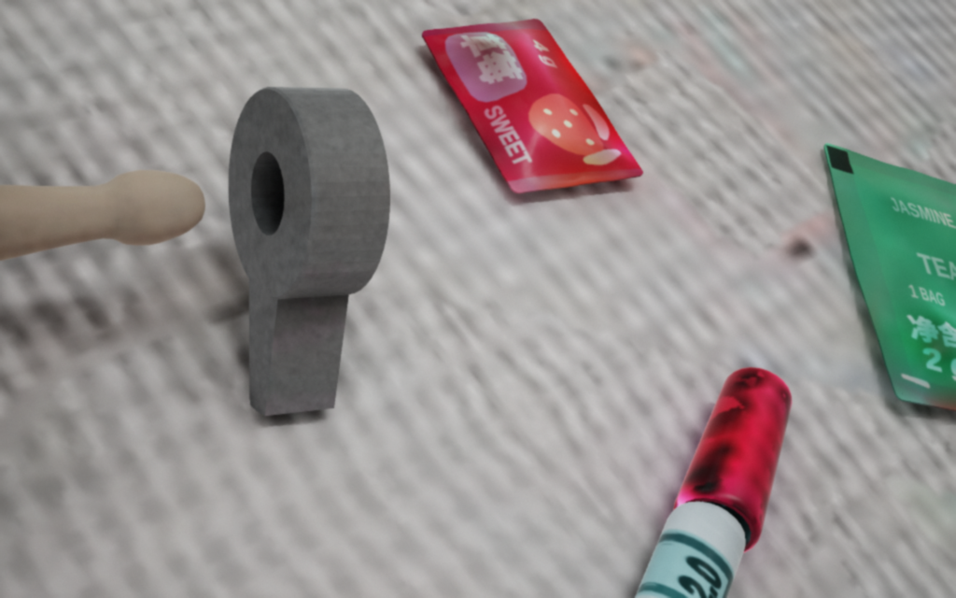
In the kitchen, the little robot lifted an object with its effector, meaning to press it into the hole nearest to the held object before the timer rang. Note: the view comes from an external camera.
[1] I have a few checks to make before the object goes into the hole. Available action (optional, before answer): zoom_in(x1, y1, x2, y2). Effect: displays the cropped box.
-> zoom_in(30, 0, 410, 380)
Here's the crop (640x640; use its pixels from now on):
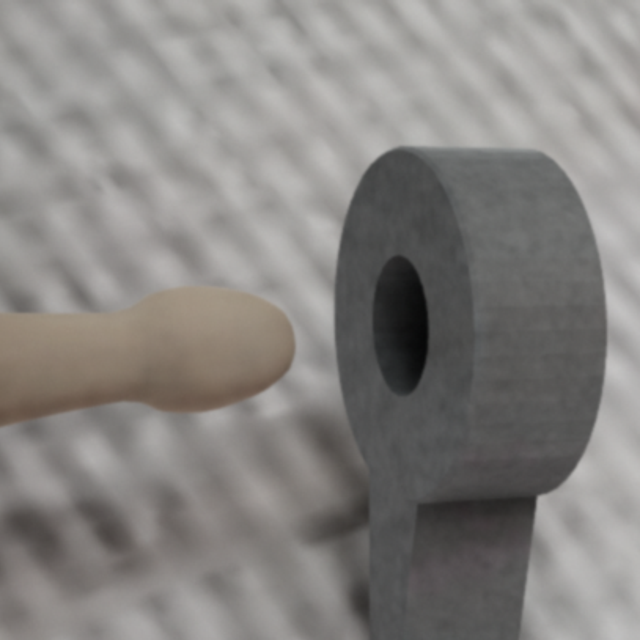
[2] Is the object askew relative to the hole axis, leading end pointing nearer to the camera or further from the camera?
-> nearer
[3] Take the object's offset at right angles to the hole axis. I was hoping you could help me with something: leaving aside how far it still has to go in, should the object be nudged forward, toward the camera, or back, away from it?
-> forward
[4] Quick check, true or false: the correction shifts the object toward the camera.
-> True
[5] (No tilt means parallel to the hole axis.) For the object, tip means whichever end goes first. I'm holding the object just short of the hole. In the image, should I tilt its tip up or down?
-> Down
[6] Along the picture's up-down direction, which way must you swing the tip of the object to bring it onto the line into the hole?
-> Downward
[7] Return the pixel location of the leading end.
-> (291, 339)
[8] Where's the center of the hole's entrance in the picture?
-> (399, 326)
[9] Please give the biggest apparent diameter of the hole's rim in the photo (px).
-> 141
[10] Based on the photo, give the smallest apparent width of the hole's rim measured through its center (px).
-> 56
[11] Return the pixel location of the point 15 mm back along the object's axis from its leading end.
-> (153, 353)
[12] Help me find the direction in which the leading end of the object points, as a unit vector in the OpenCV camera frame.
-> [0.88, -0.13, 0.46]
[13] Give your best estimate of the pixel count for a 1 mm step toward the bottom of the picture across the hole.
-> 9.2
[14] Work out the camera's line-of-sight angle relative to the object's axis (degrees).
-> 73
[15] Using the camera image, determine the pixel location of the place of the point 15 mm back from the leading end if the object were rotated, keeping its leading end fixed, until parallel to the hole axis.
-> (155, 342)
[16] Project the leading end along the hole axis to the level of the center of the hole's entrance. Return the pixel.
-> (387, 336)
